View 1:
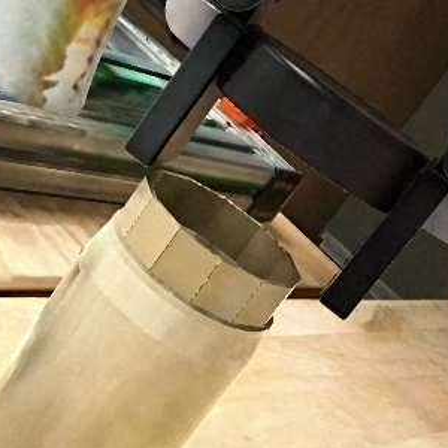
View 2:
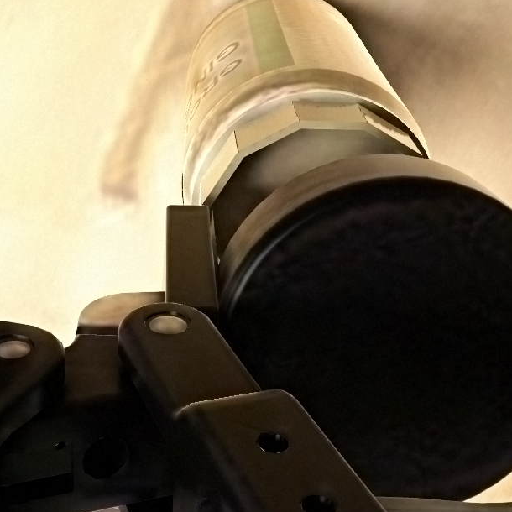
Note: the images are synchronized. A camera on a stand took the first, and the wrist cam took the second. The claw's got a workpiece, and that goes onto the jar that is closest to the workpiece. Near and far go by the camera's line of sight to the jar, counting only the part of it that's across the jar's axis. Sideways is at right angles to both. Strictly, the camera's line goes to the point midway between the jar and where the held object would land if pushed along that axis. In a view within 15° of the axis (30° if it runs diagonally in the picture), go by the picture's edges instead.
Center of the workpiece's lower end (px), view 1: (302, 149)
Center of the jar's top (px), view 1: (223, 227)
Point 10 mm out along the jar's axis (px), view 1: (248, 192)
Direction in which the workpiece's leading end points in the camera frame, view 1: [-0.58, 0.78, 0.24]
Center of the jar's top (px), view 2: (322, 238)
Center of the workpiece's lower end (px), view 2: (374, 314)
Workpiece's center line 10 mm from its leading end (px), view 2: (389, 342)
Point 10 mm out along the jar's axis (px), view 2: (331, 264)
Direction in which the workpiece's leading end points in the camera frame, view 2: [-0.02, -0.21, 0.98]
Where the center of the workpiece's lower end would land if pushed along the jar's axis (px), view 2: (345, 241)
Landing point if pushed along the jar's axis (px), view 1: (236, 238)

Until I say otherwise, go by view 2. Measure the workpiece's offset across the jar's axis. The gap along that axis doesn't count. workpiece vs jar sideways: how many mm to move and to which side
3.5 mm, left

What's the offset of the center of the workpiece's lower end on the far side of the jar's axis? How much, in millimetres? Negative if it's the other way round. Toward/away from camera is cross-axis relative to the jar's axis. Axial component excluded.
+1.9

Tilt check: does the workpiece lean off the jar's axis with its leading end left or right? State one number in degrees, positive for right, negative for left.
-3

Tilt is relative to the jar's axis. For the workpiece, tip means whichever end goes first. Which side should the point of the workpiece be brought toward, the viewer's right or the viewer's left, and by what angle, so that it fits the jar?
The viewer's right, 3°

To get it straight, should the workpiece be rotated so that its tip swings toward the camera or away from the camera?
Toward the camera

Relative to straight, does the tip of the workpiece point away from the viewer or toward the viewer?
away

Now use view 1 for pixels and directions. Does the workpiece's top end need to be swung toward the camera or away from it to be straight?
The top end needs to be swung toward the camera.

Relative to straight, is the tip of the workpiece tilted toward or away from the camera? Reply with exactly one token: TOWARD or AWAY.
TOWARD

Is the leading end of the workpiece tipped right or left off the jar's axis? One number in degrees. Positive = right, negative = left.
-1
